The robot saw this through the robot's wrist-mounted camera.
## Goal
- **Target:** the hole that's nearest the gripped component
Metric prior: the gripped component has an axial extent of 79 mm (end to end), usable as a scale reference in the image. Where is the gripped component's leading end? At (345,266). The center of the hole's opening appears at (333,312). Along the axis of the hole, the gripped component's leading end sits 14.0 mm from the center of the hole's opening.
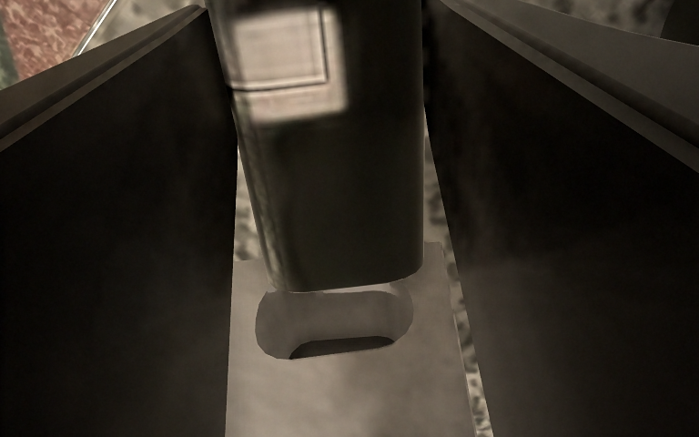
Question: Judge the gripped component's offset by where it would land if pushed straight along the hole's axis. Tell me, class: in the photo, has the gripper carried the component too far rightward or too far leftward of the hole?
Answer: It has carried it too far rightward.

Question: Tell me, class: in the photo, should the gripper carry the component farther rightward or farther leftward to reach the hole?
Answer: It should carry it farther leftward.

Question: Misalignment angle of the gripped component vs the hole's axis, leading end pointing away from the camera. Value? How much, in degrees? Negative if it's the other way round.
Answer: -19

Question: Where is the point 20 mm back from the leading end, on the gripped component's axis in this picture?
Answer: (332,153)

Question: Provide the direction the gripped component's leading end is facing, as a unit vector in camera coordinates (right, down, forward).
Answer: [0.08, 0.81, 0.58]

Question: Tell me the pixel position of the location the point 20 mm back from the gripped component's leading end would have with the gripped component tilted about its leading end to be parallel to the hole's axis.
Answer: (332,186)

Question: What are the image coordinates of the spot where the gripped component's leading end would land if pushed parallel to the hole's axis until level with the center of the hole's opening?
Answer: (352,307)

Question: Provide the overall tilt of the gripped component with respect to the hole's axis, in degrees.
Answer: 19
